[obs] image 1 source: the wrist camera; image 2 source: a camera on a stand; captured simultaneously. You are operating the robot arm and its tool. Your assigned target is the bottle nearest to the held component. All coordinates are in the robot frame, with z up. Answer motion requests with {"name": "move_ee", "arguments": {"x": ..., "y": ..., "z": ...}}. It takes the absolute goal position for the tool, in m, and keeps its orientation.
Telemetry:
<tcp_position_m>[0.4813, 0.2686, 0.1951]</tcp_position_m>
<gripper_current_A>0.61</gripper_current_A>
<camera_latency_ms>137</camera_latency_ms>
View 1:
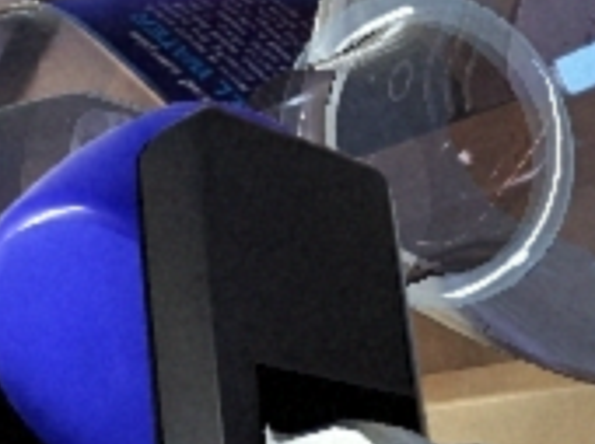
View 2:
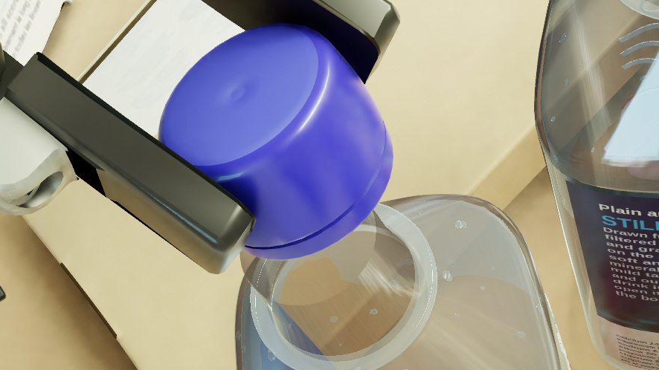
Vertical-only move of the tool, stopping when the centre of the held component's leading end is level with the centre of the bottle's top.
{"name": "move_ee", "arguments": {"x": 0.4813, "y": 0.2686, "z": 0.1879}}

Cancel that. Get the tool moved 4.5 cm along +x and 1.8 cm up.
{"name": "move_ee", "arguments": {"x": 0.5263, "y": 0.2686, "z": 0.2131}}
